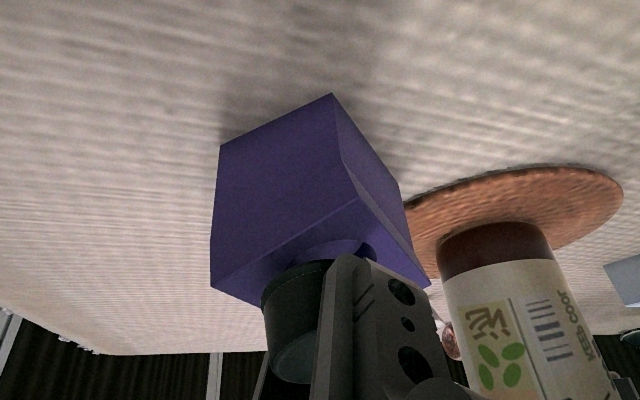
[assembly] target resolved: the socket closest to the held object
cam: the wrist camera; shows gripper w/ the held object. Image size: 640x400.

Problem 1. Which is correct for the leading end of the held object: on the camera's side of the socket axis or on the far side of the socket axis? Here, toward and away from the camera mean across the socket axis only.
Camera's side

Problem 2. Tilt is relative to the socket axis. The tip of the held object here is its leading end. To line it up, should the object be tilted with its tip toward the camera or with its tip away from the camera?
Tilt it 6° with its tip toward the camera.
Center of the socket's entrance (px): (330,271)
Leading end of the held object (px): (313,295)
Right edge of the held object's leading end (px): (363,279)
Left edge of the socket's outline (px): (282,285)
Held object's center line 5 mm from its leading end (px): (317,310)
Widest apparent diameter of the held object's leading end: 106 px
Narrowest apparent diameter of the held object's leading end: 61 px
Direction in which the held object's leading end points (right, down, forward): [-0.24, -0.62, 0.75]
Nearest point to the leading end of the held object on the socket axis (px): (337,295)
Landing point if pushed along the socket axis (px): (307,270)
